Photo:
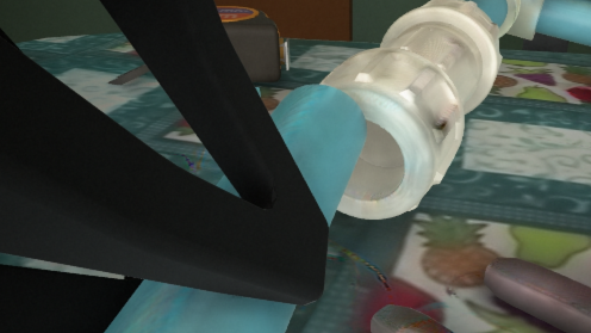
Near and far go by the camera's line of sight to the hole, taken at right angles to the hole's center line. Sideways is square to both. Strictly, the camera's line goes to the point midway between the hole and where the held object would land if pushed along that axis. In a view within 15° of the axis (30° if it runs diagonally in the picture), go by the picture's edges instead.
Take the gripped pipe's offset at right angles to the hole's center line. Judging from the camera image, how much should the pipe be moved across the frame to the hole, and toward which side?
11.8 mm toward the right
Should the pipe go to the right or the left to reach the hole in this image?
The right
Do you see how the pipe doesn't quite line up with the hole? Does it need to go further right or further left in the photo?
It needs to go further right.
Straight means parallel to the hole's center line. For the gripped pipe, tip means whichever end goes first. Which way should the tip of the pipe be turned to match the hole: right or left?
Right
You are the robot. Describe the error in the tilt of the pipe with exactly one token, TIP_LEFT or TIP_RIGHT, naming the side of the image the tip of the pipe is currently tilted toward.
TIP_LEFT
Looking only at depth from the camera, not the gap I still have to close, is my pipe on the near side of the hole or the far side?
It's on the near side.
